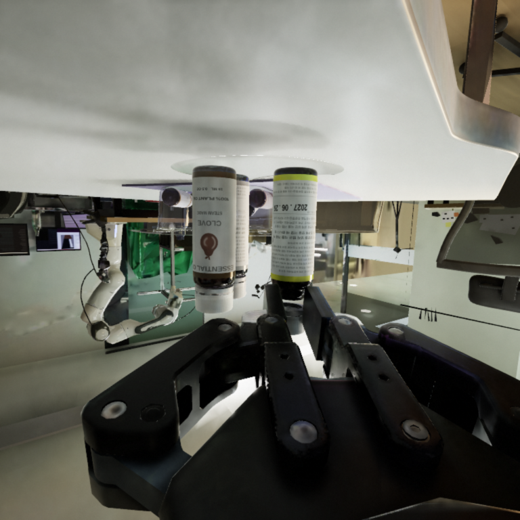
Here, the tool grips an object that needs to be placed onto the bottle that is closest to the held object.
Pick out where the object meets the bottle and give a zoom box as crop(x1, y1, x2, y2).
crop(240, 240, 340, 340)
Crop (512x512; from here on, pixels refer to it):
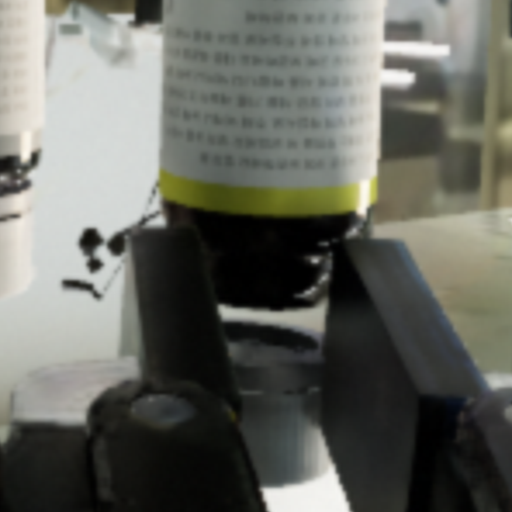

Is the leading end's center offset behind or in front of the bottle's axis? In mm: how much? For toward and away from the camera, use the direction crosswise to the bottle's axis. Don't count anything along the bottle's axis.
0 mm

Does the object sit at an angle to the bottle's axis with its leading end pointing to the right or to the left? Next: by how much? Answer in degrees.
2° right
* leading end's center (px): x=245, y=338
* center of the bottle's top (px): x=262, y=291
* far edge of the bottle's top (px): x=263, y=274
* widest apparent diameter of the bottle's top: 145 px
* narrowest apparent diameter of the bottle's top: 36 px
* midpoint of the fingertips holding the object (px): x=256, y=319
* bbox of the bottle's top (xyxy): [190, 274, 335, 311]
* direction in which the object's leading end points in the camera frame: [0.05, -0.99, -0.09]
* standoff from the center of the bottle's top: 5 mm
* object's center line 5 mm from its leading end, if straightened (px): x=243, y=382
